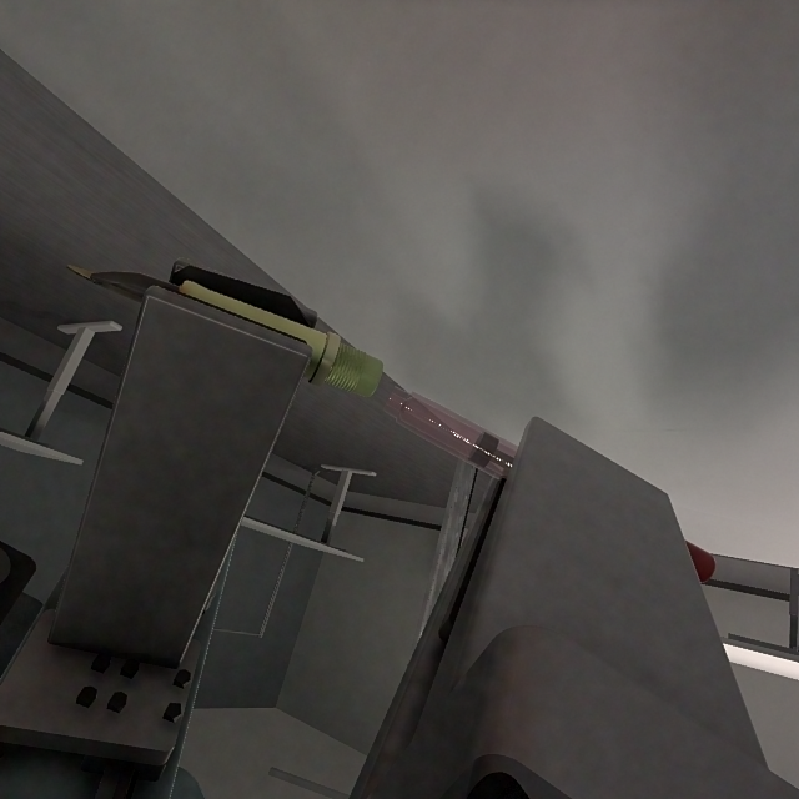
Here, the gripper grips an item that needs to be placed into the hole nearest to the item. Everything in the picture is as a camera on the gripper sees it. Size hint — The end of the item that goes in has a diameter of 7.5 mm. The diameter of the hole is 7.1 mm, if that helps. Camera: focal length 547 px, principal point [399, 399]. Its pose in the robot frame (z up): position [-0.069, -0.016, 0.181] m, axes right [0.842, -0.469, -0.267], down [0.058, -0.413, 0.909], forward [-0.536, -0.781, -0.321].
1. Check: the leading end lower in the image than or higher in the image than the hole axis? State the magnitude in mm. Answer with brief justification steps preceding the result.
Leading end at [389, 398], hole at [375, 379]
Gap along the axis ≈ 2.5 mm
Pushed straight in, it lands at [377, 394]
Its miss has a component of 12.9 px down in the image
Scale that way ≈ 4.89 px/mm
Offset = 12.9 / 4.89 = 2.6 mm
Answer: 2.6 mm lower
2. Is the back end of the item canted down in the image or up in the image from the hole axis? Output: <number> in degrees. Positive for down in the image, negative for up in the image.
7
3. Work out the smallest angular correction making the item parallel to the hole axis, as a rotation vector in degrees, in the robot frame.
[10, 8, -14]
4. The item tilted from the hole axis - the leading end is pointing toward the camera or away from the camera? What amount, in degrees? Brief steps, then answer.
Leading end at [389, 398]
50 mm back along its center line: [611, 518]
If it were straight, that would be at [589, 475]
The difference has a component of 47.1 px toward the camera
At about 3.16 px/mm, that's 47.1 / 3.16 = 14.9 mm
Its back end leans asin(14.9 / 50) = 17° that way, so its leading end points away from the camera
Answer: 17° away
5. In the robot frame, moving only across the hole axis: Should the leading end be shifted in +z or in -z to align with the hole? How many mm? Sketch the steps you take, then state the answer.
Move down in the image ≈ -2.6 mm, along [-0.26, -0.22, 0.94]
Move away from the camera ≈ 6.7 mm, along [-0.74, -0.58, -0.34]
z: -2.6 × 0.94 + 6.7 × -0.34 = -4.7 mm
Answer: 4.7 mm -z
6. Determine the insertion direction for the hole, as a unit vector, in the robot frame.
[-0.62, 0.78, 0.01]
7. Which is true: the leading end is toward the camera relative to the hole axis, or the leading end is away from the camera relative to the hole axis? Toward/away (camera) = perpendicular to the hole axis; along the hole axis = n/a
toward
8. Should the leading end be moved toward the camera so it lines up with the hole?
no
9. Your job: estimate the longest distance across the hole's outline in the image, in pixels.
34
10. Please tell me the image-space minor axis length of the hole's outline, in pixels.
8
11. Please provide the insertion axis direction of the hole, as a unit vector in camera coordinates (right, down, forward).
[-0.90, -0.35, -0.28]
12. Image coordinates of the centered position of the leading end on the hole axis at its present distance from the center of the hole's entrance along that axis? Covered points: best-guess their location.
[386, 383]
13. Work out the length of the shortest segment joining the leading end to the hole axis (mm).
7.2
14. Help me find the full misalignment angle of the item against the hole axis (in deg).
19
